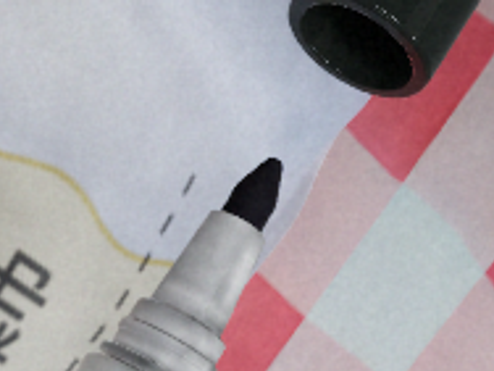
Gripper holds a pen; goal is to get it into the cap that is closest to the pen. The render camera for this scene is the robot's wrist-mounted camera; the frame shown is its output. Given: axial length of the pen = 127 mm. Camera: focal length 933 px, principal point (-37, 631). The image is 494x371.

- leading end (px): (276, 160)
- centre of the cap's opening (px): (355, 48)
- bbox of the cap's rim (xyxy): [301, 4, 410, 89]
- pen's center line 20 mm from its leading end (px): (177, 330)
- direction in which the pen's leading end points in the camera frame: [0.48, -0.84, -0.24]
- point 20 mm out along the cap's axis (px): (238, 228)
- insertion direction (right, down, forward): [0.53, -0.82, -0.24]
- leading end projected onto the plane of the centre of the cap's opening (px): (342, 58)

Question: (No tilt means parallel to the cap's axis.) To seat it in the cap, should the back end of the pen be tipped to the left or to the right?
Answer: left

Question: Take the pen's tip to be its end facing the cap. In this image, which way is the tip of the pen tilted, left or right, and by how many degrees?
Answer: Left, 3 degrees

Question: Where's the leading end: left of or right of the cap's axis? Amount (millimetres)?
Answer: left, 0.5 mm

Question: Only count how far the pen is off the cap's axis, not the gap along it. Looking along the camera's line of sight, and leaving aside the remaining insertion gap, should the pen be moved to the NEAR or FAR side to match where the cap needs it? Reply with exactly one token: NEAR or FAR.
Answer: NEAR

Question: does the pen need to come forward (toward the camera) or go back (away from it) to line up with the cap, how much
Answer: forward, 3.2 mm
